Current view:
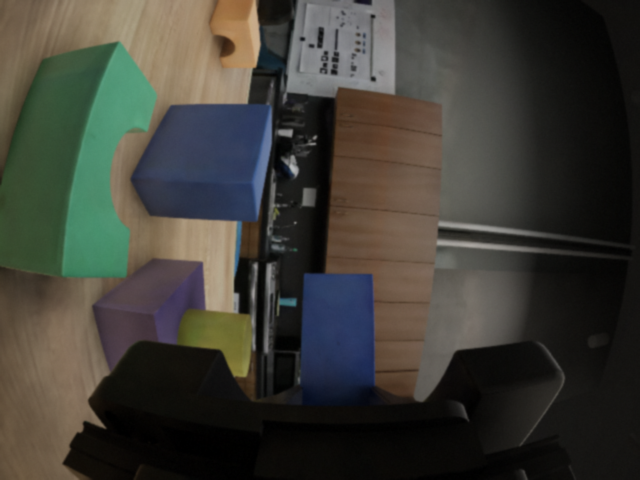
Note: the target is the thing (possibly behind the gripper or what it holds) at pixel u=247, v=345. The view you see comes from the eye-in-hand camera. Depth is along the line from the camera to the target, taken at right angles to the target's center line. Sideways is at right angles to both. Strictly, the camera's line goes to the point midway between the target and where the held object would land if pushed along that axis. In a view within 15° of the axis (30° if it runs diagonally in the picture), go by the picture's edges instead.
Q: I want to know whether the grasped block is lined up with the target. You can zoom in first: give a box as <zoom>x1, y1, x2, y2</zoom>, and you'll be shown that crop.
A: <zoom>190, 220, 430, 460</zoom>
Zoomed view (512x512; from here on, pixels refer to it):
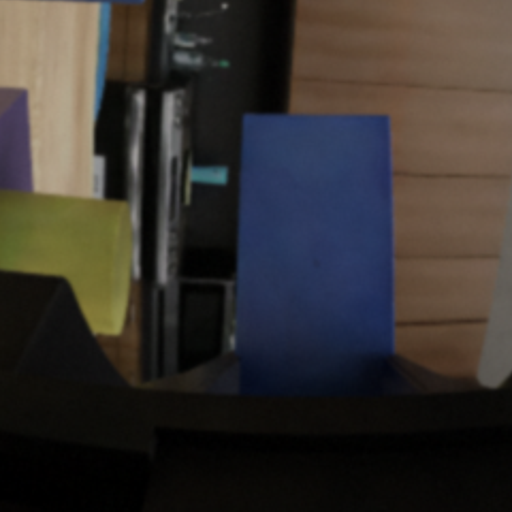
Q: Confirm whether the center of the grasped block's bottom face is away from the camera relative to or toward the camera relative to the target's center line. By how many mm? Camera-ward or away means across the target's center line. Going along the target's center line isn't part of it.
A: Unclear from this view: probably between 8.0 mm toward and 10.0 mm away. I'd look again from closer, or from another side.
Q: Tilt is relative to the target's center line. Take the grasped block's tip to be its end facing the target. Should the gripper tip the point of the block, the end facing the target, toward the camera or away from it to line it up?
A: Toward the camera
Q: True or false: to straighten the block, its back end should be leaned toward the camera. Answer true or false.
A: false
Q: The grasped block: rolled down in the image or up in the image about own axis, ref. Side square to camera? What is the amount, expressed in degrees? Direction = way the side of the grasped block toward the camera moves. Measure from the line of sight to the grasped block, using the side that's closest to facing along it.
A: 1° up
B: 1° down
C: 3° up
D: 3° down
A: C
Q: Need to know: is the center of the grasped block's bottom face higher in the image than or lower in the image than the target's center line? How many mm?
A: Higher, 0.1 mm
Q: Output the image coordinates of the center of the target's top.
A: [123, 268]
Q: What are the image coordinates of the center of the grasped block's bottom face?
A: [250, 275]
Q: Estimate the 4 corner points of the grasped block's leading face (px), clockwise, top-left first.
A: [240, 110], [262, 174], [257, 388], [231, 429]
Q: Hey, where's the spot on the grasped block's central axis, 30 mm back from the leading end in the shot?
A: [355, 276]
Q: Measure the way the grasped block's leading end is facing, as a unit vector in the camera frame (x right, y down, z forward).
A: [-1.00, 0.00, 0.05]
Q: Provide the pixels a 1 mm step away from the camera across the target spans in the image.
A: 0.5
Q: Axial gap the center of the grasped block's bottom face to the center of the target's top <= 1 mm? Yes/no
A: No
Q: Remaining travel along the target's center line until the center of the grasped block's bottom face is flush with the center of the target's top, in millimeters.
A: 35.8 mm
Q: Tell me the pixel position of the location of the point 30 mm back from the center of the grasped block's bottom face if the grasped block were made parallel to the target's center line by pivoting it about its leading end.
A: [353, 278]
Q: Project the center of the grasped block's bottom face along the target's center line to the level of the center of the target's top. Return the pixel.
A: [125, 267]
